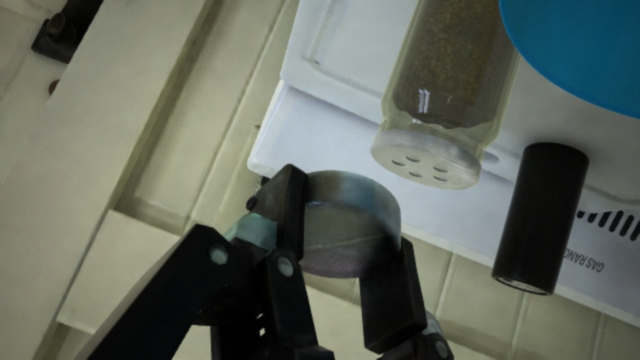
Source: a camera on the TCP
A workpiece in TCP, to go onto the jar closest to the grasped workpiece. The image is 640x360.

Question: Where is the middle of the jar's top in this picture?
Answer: [421, 169]
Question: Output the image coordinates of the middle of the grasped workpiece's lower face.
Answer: [336, 212]
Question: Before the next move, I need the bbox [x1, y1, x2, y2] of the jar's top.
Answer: [369, 144, 477, 190]
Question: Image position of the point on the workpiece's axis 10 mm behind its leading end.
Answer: [334, 235]
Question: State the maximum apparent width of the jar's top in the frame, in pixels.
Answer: 112 px
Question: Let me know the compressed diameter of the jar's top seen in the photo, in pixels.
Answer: 35 px
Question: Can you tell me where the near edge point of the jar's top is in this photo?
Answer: [431, 151]
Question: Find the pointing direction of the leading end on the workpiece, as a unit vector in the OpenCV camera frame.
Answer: [0.11, -0.74, 0.66]
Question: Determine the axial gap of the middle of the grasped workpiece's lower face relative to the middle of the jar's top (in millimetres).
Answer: 23.5 mm
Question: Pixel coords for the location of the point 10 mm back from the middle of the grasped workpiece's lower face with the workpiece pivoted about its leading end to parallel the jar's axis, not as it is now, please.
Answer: [327, 238]
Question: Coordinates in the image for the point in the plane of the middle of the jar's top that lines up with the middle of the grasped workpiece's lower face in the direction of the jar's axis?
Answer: [358, 152]
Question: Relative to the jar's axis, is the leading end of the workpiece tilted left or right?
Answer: Left
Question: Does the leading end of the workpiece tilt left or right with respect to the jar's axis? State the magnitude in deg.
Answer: Left, 13°
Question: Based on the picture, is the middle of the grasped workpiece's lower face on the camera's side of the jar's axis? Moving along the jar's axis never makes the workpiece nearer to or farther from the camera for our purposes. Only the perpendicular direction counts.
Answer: No
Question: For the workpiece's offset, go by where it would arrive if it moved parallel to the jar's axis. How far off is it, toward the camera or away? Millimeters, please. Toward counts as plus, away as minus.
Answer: -5.0 mm
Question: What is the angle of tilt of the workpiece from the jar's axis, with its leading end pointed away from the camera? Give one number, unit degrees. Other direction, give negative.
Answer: 28
